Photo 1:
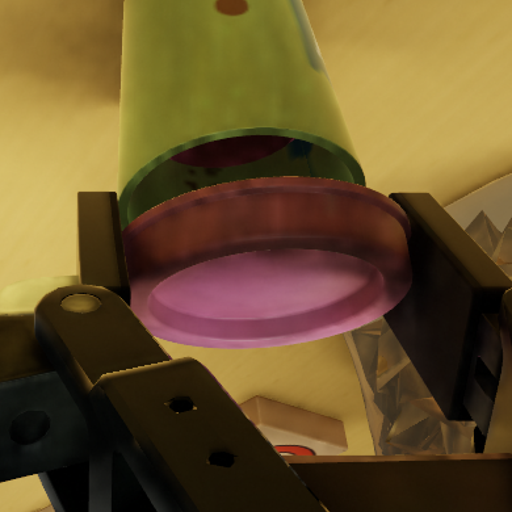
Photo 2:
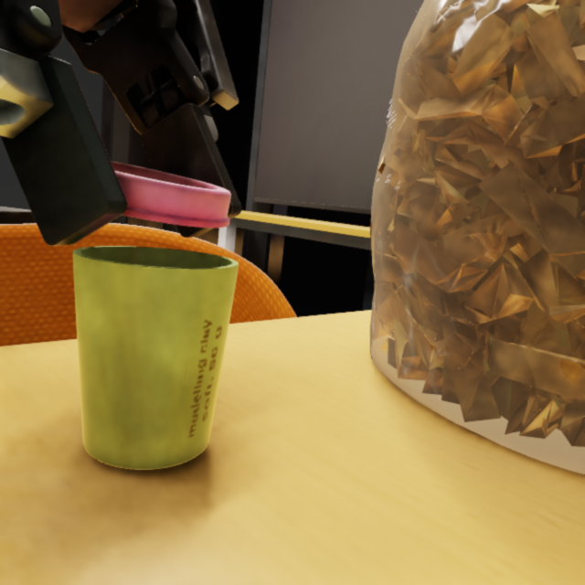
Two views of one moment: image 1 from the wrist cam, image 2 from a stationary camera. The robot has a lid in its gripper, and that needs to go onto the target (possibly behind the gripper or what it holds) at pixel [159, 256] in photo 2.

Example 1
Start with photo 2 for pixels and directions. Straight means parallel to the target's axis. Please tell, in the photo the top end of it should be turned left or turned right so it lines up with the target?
left
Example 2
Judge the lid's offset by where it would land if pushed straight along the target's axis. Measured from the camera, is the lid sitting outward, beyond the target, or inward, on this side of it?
Outward
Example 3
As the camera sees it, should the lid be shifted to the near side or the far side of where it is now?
the near side
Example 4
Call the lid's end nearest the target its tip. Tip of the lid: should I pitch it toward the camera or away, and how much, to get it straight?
Toward, 5°
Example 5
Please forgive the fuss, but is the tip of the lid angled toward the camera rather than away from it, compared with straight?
No
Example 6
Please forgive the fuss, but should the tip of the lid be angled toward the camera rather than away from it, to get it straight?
Yes
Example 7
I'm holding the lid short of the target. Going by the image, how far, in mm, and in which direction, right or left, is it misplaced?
5.1 mm, left
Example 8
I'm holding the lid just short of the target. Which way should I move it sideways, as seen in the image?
Right.
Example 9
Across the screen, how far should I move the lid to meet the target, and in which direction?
5.1 mm to the right
